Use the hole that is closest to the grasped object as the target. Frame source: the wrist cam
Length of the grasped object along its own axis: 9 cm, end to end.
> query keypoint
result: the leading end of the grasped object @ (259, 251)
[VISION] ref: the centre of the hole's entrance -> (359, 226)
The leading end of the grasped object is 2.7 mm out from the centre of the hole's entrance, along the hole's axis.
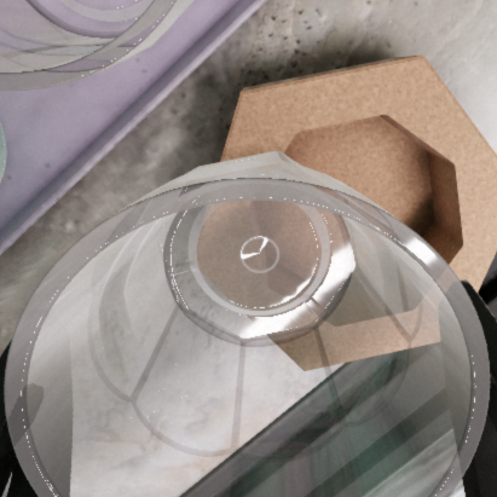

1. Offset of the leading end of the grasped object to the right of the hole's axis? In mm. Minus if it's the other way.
-33.6
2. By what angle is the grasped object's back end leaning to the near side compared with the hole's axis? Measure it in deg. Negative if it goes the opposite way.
-1
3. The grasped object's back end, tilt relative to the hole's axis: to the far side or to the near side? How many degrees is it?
1 degree to the far side
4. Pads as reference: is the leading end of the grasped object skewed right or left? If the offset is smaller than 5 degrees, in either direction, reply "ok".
ok
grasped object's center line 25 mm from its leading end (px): (260, 278)
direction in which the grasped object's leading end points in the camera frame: [-0.11, -0.33, 0.94]
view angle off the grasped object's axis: 18 degrees
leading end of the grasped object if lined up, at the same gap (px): (360, 229)
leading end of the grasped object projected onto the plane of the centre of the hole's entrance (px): (259, 248)
